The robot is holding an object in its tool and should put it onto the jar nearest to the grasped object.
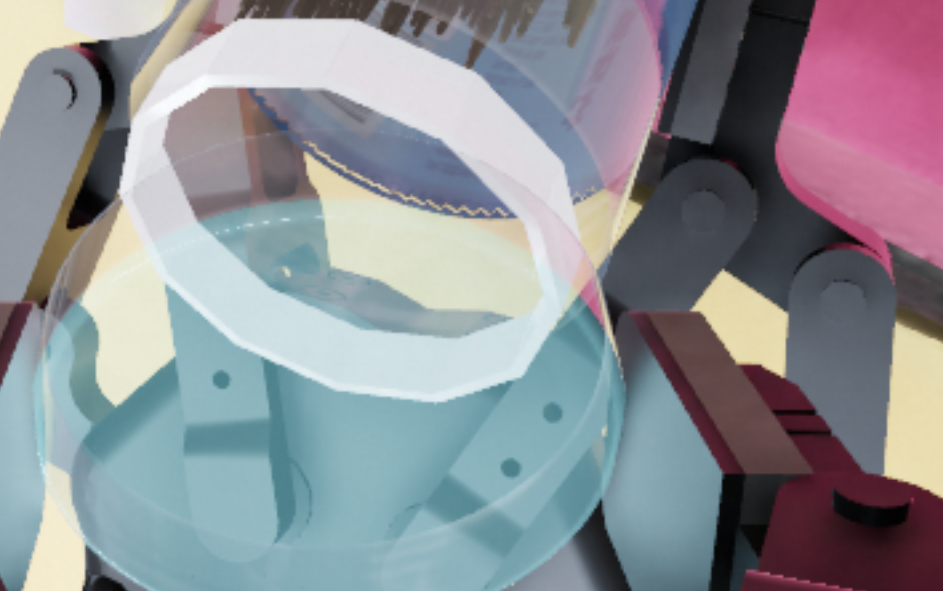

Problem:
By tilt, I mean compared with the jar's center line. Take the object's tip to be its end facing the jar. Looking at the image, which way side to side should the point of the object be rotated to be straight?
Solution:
Right

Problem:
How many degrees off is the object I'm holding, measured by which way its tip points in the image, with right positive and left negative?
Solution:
-17.3°

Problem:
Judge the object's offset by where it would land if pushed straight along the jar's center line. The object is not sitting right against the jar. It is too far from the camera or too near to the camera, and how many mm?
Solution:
Too near to the camera, by 2 mm.

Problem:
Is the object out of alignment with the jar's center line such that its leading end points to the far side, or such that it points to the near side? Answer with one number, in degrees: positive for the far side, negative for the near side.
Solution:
17.3

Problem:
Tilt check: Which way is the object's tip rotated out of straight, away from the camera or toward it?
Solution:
The tip is rotated 17.3° away from the camera.

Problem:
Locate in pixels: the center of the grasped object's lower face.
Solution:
[325, 359]

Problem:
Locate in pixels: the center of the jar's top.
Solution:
[330, 251]

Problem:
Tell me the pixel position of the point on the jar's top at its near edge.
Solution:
[399, 105]

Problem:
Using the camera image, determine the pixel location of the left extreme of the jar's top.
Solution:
[121, 150]

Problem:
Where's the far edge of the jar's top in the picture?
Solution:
[276, 368]

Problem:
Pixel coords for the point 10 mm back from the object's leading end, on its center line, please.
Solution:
[326, 431]

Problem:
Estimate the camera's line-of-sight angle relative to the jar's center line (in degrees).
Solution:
52.2

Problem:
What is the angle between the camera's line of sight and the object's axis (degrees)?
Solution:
41.8

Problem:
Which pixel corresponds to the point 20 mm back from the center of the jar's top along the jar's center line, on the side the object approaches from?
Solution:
[257, 399]

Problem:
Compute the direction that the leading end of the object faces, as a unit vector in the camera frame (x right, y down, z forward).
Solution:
[0.01, -0.65, 0.76]

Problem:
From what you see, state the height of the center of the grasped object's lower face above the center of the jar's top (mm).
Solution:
14

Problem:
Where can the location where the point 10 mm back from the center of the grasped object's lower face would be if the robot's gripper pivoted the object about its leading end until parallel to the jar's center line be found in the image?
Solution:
[287, 439]

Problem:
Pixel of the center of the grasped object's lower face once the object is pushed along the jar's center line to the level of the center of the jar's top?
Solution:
[374, 257]

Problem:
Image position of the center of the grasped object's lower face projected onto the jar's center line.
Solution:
[280, 353]
